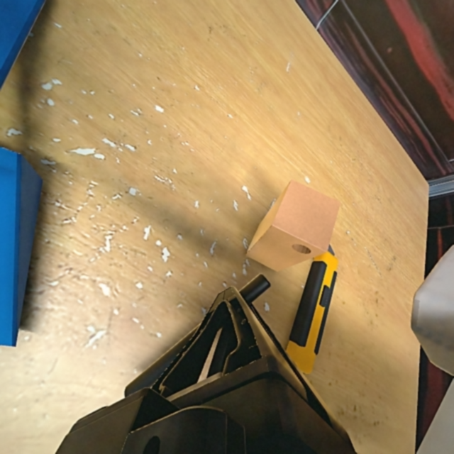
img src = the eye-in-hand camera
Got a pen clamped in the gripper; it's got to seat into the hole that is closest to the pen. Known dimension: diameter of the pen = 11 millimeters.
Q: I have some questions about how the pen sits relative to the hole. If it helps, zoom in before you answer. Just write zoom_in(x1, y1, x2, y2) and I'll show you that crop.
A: zoom_in(220, 200, 340, 320)
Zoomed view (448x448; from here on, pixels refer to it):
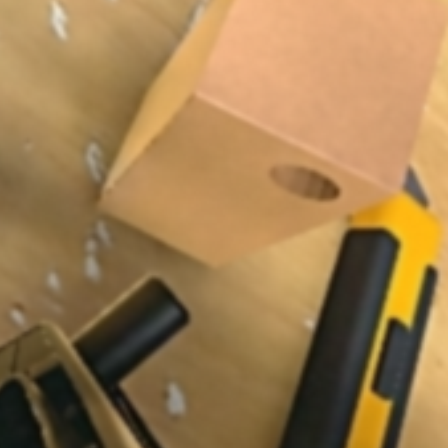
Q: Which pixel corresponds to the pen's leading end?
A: [173, 294]
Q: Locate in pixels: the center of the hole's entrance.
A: [303, 182]
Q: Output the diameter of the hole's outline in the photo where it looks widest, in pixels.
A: 75 px
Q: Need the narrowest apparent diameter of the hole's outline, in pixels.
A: 29 px
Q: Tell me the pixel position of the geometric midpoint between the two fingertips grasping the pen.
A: [48, 368]
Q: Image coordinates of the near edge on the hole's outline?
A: [310, 169]
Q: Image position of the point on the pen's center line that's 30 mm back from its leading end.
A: [47, 401]
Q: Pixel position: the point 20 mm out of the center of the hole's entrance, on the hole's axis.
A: [270, 280]
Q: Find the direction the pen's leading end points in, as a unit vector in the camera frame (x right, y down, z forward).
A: [0.77, -0.64, 0.03]
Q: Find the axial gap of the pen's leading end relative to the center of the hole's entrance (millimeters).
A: 28 mm
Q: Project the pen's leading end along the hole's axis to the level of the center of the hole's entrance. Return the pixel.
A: [226, 162]
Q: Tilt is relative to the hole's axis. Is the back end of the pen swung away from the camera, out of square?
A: Yes
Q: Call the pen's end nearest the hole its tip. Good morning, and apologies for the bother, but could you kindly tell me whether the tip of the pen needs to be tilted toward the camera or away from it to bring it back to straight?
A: Away
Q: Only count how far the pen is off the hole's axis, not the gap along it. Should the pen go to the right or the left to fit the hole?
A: It should go to the right.
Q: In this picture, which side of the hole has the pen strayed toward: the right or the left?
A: It has strayed toward the left.
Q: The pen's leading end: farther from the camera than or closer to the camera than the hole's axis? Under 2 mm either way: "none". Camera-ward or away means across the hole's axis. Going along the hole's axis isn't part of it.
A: Farther
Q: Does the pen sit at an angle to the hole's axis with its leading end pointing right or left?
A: Right
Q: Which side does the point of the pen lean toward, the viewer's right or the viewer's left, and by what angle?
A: The viewer's right, 28°
